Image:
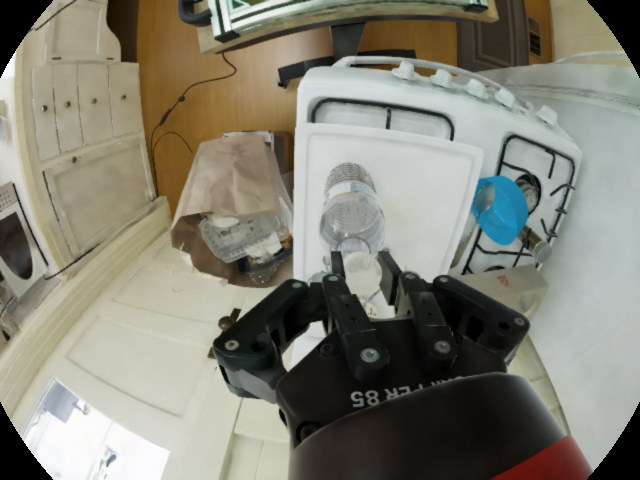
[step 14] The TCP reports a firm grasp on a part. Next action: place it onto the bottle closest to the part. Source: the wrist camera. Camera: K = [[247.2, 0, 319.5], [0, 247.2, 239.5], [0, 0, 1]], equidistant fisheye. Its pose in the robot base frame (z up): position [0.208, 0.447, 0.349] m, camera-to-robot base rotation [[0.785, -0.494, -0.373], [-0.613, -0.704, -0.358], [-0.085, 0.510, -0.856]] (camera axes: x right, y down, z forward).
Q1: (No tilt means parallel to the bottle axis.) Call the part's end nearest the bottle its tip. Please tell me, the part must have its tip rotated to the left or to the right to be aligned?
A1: To the right.

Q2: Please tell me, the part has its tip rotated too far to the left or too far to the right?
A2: Too far to the left.

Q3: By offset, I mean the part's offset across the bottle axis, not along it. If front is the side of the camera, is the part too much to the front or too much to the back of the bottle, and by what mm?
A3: Too much to the front, 3 mm.

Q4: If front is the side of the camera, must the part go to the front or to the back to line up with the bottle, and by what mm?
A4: To the back, 3 mm.

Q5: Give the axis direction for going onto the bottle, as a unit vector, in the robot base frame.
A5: [0.00, 0.00, -1.00]

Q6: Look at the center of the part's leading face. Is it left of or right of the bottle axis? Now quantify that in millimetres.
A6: Right, 3 mm

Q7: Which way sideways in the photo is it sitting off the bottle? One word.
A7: right

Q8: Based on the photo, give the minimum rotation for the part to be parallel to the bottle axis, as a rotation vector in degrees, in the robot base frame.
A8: [16, -19, 0]

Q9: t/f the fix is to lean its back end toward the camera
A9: false

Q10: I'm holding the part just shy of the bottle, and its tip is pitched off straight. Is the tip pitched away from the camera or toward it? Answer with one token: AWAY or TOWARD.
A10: AWAY

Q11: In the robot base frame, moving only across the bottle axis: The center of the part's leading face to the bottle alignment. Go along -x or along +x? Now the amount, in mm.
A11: -x, 5 mm

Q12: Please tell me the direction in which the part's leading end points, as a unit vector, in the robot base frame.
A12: [-0.32, -0.27, -0.91]
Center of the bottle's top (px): [353, 260]
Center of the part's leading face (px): [358, 270]
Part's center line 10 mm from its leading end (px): [361, 274]
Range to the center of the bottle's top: 18.7 cm
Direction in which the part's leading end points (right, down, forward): [-0.01, -0.11, 0.99]
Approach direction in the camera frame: [0.09, -0.51, 0.86]
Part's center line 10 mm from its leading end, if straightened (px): [359, 280]
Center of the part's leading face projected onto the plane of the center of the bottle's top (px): [357, 256]
